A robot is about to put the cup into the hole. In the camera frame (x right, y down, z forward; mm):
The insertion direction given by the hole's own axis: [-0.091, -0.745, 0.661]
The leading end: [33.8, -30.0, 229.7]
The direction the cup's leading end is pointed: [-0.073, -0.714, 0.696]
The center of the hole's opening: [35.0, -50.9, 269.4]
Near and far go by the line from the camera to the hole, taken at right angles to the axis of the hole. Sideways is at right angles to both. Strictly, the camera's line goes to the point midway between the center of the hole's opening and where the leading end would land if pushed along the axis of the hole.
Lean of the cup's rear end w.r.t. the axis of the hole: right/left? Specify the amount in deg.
0.2° left
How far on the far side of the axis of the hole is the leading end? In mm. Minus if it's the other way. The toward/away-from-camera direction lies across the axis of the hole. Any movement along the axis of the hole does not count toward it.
-16.6
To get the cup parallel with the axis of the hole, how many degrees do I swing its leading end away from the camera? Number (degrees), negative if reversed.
-2.9
